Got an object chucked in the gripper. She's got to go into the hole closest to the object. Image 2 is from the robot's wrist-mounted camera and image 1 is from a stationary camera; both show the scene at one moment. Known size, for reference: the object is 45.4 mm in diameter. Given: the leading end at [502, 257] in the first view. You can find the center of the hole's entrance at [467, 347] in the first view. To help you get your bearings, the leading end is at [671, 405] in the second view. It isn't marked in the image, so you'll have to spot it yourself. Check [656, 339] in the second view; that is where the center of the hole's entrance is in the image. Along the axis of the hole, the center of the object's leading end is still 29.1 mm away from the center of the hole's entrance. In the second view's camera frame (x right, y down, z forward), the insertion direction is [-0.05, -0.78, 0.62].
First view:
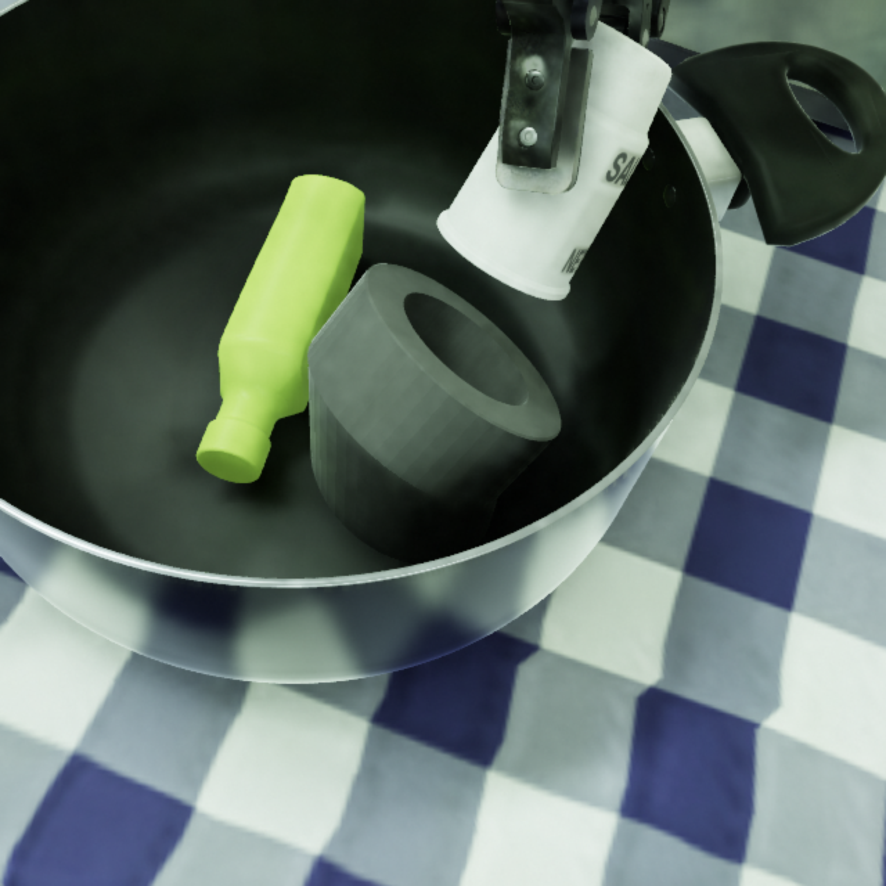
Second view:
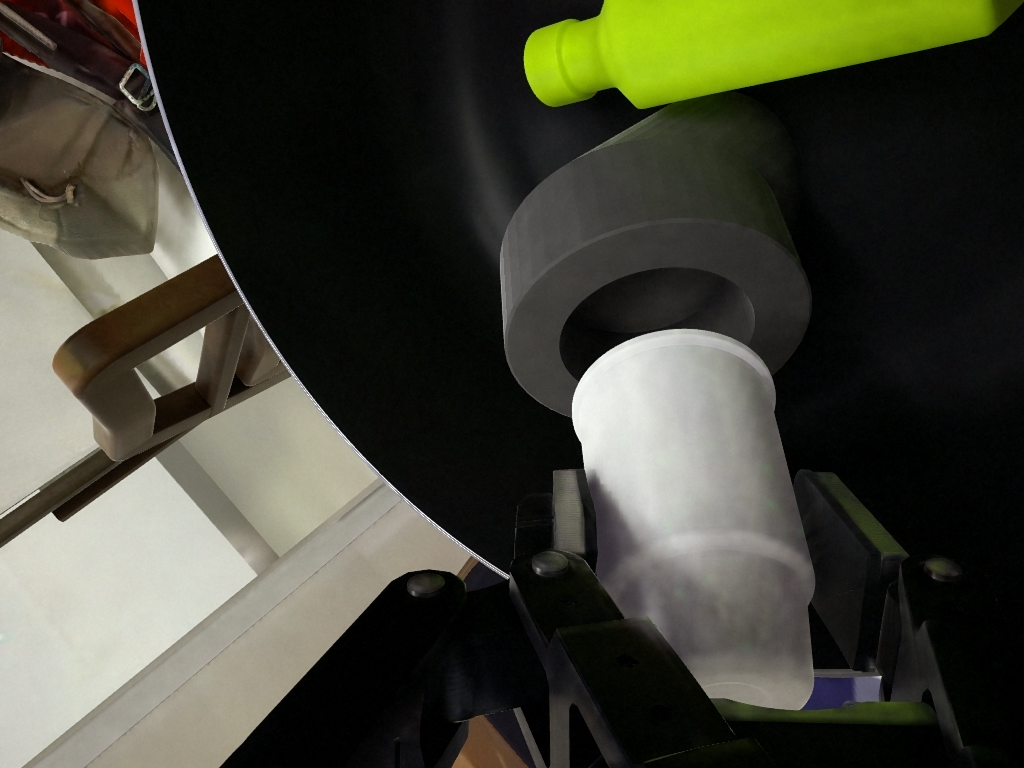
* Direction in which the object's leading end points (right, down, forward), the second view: [0.02, -0.68, 0.74]
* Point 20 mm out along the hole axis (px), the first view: [508, 301]
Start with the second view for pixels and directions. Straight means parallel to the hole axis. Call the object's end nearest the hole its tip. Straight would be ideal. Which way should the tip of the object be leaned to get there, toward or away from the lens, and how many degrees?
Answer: Toward the lens, 9.6°
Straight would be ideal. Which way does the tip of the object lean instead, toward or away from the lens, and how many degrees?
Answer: Away from the lens, 9.6°
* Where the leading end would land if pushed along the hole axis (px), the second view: [651, 313]
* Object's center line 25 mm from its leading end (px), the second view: [686, 490]
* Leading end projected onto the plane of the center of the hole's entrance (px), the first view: [443, 327]
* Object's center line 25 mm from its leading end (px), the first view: [544, 185]
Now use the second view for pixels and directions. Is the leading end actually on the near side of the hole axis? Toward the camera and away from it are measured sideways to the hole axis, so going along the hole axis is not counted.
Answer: Yes
